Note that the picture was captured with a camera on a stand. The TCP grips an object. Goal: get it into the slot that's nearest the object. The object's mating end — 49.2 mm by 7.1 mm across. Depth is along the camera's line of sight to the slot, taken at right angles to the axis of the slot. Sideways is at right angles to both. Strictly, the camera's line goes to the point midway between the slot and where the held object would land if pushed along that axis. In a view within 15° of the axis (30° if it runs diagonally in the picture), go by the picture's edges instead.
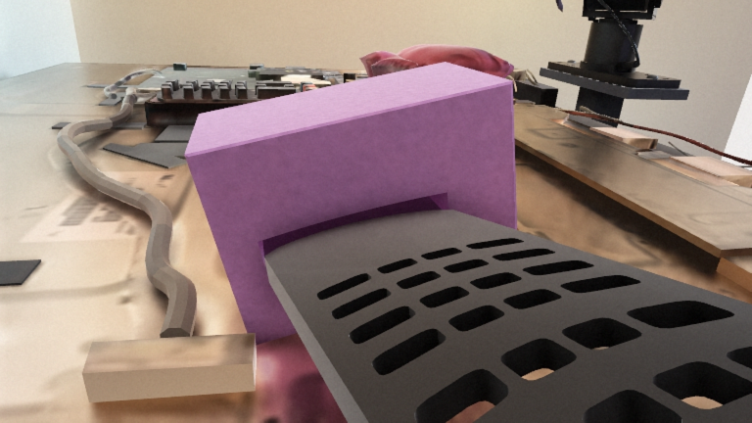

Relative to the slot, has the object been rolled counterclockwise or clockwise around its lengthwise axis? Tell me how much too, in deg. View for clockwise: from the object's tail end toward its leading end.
5 degrees clockwise

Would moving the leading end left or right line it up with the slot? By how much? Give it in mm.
1.4 mm right

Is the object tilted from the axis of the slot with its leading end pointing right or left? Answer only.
left

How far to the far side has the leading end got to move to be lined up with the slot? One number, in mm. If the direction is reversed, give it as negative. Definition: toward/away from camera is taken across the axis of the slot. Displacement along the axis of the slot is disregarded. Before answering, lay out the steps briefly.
Leading end at [356, 235], slot at [357, 227]
Gap along the axis ≈ 2.3 mm
Pushed straight in, it lands at [354, 232]
Its miss has a component of 2.2 px to the far side
Scale that way ≈ 3.37 px/mm
Offset = 2.2 / 3.37 = 0.7 mm
So: -0.7

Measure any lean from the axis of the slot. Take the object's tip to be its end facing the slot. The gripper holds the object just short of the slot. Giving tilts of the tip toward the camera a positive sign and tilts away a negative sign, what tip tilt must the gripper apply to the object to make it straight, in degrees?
+8°

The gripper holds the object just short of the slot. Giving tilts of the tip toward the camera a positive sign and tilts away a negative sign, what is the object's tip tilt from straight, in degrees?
-8°
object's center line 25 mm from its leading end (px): [397, 261]
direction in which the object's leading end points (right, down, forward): [-0.38, -0.17, 0.91]
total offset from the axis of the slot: 1.5 mm
